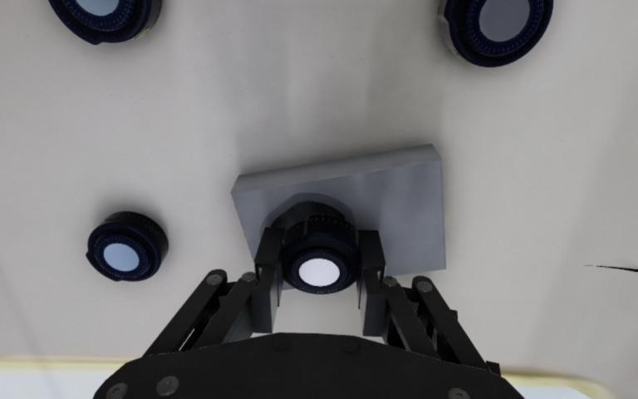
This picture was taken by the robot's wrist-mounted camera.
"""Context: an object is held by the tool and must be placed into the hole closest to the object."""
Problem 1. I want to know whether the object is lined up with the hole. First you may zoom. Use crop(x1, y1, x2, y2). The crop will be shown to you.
crop(260, 160, 430, 330)
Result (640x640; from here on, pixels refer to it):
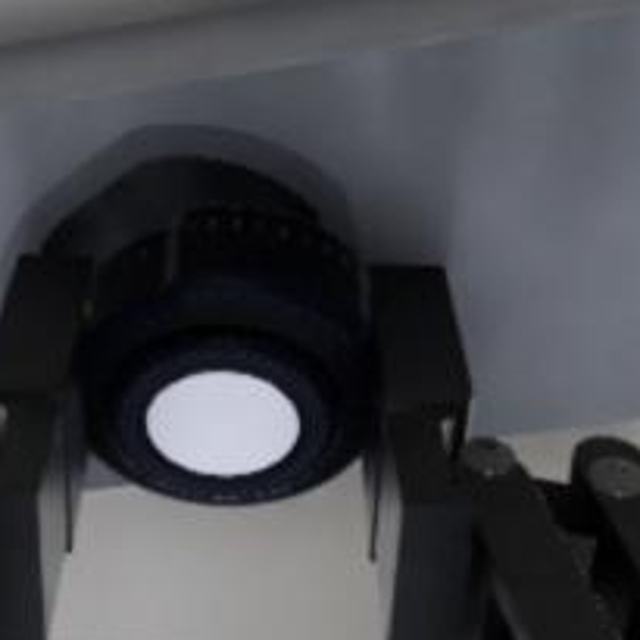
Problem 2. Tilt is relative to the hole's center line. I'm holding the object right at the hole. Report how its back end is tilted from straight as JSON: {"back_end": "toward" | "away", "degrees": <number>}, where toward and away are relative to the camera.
{"back_end": "away", "degrees": 9}
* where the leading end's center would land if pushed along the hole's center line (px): (230, 295)
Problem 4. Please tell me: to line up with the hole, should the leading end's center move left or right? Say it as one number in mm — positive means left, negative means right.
4.3
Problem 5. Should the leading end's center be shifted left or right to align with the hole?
left
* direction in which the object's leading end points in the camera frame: [0.04, -0.61, 0.79]
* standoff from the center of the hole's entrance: 4.9 mm
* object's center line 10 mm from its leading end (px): (226, 401)
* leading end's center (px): (229, 323)
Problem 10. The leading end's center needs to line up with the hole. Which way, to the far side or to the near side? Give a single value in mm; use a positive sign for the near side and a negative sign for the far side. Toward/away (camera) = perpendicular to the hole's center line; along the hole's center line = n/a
-0.6
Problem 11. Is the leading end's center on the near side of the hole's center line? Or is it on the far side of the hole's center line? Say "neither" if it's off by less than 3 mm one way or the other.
neither
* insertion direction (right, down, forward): [0.02, -0.48, 0.88]
